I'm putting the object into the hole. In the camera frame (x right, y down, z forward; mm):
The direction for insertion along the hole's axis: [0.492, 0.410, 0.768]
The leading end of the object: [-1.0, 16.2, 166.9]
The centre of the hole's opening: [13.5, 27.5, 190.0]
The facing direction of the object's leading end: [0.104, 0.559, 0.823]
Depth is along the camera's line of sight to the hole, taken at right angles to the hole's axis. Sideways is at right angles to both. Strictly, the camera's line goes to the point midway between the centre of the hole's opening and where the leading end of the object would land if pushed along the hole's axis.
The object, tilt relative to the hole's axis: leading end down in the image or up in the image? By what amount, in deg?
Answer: 20 degrees down
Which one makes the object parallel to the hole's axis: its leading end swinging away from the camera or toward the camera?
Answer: toward
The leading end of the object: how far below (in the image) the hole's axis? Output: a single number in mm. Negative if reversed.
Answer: 1
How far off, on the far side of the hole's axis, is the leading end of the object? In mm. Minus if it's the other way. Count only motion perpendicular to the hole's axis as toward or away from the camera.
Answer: -1
